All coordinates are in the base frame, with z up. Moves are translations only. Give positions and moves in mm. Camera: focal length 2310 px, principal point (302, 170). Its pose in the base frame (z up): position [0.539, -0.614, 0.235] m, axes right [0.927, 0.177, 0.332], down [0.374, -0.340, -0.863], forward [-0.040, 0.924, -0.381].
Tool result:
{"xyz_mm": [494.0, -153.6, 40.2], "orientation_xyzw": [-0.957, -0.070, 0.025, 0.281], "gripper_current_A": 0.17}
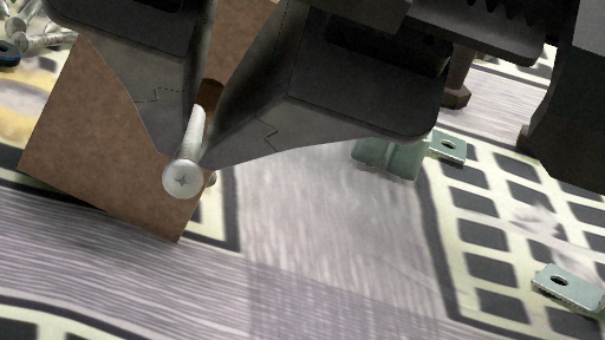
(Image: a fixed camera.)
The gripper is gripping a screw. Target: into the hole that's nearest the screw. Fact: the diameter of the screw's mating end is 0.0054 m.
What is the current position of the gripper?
[494.0, -153.6, 40.2]
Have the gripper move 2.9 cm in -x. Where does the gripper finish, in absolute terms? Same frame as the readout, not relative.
[465.0, -153.6, 40.2]
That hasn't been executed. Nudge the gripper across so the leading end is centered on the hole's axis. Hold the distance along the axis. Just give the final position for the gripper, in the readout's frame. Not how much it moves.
[495.9, -153.4, 39.3]
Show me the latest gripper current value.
0.17 A
